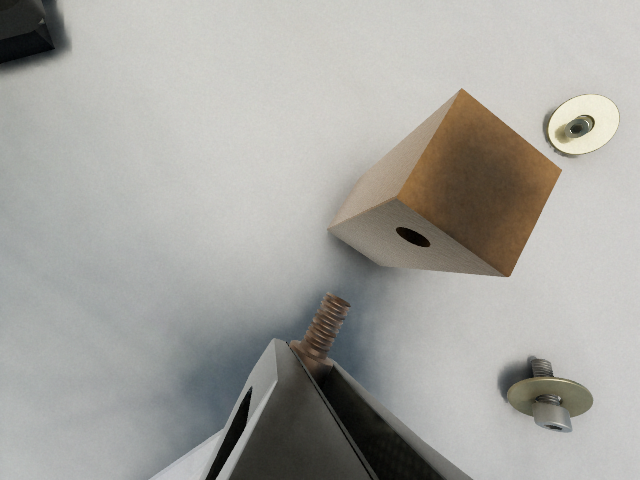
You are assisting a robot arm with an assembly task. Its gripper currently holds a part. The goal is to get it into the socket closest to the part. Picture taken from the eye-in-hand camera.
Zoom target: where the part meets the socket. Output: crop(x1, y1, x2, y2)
crop(250, 200, 480, 430)
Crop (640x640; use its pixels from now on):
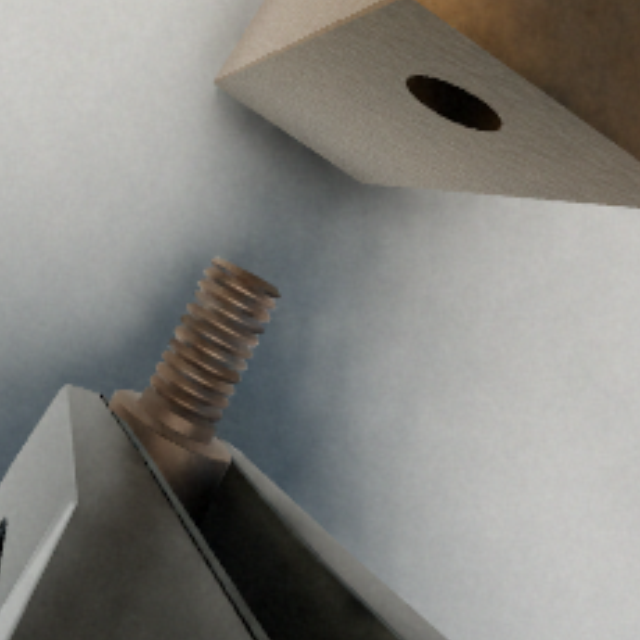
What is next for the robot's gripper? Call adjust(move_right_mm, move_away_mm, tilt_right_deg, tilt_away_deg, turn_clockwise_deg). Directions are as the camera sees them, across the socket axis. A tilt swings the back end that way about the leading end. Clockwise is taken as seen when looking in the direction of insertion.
adjust(9.0, -0.8, -5, 0, 0)
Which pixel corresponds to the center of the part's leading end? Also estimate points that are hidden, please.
(248, 272)
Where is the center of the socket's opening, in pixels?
(452, 103)
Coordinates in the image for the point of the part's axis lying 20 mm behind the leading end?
(154, 461)
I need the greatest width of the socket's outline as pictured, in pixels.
107 px
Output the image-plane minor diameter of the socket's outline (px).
34 px
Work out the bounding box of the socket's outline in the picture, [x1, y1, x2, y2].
[405, 75, 502, 131]
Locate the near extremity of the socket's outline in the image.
(464, 89)
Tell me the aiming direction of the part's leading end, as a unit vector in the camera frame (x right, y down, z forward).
[0.46, -0.87, 0.17]
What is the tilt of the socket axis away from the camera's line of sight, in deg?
71°
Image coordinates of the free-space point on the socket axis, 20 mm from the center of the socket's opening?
(355, 274)
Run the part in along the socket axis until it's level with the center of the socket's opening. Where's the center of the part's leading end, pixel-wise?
(372, 64)
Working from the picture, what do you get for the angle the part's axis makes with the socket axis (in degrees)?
5°
